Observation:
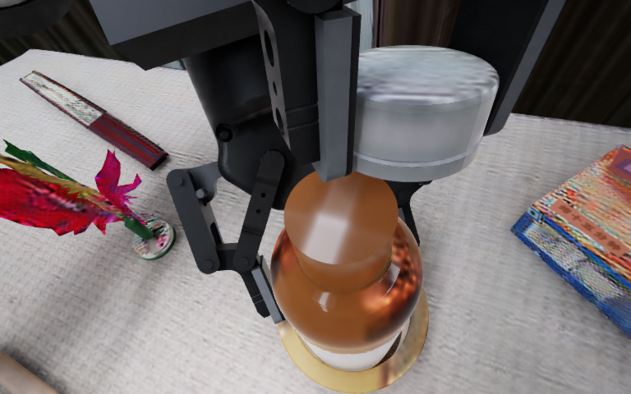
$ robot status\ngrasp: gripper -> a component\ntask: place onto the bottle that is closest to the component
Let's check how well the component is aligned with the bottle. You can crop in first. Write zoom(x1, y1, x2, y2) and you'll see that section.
zoom(210, 14, 590, 394)
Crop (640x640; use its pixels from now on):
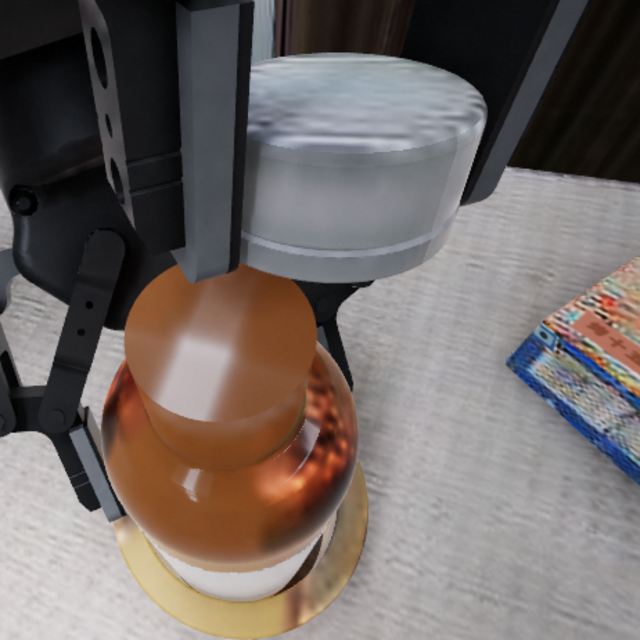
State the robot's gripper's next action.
Tilt the component's back end 2° to the left and 15° toward the viewer, pivoting on its bottom. Move the component 17 mm to the left and 17 mm toward the viewer. Then push it straight on.
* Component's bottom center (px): (318, 207)
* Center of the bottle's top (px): (217, 329)
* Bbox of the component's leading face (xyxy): [197, 154, 449, 284]
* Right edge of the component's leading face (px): (447, 210)
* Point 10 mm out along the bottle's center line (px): (213, 298)
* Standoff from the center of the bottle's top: 12 mm
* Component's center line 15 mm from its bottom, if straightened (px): (328, 134)
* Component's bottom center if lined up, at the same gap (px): (212, 289)
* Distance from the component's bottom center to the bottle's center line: 24 mm
